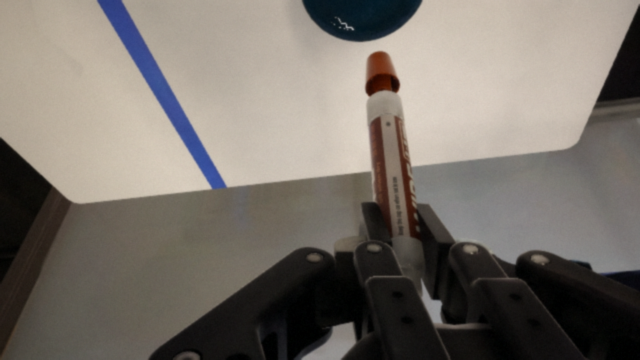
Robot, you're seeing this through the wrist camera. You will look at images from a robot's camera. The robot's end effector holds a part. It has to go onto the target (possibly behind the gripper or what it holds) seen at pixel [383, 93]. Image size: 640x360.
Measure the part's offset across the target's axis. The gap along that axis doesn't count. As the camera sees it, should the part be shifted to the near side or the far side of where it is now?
the far side
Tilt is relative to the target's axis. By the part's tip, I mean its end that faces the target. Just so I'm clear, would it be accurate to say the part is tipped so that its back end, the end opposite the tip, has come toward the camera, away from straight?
No
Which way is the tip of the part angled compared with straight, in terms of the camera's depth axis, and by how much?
Toward the camera, 2°
